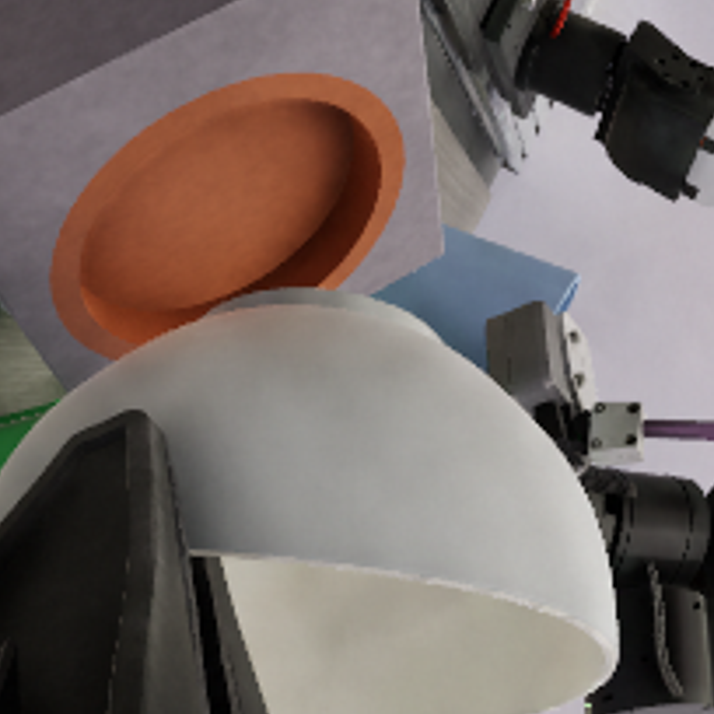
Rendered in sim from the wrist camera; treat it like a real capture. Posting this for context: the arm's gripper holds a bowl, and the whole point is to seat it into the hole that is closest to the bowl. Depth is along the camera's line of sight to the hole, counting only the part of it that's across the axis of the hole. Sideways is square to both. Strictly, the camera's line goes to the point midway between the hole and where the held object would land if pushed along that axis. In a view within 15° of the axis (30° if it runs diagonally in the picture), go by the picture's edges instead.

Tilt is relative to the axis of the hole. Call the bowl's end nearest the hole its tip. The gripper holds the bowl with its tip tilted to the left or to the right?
The tip is tilted to the right.
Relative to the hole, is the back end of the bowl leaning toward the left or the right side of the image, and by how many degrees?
Toward the left side, 33 degrees
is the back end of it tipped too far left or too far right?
left
